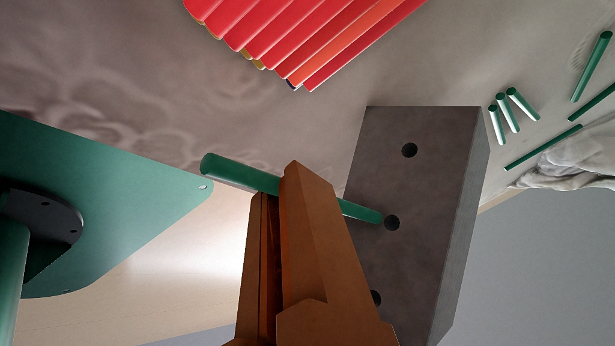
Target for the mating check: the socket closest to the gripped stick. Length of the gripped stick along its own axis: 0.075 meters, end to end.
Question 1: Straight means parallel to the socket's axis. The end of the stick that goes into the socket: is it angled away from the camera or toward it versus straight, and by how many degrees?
Toward the camera, 5°
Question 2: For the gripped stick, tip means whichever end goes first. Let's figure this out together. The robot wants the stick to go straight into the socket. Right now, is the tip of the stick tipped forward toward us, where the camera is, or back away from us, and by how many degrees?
Forward toward us, 5 degrees.
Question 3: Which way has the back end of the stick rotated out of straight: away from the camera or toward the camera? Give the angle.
Away from the camera, 5°
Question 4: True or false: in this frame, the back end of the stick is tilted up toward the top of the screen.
True
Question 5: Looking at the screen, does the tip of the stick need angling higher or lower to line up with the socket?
Higher
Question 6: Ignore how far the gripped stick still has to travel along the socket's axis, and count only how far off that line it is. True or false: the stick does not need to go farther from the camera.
True
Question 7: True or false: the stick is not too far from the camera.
False
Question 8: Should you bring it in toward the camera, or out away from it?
In toward the camera
